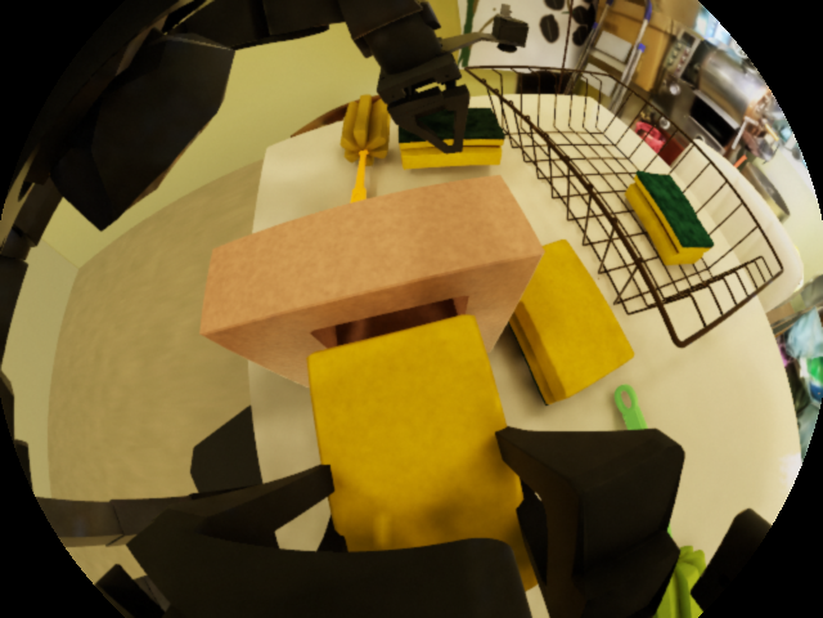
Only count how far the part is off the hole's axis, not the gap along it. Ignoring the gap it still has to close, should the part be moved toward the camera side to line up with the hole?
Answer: No
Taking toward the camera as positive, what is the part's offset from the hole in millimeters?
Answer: 6.0 mm
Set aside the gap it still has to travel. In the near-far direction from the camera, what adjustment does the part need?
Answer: Move it farther from the camera.
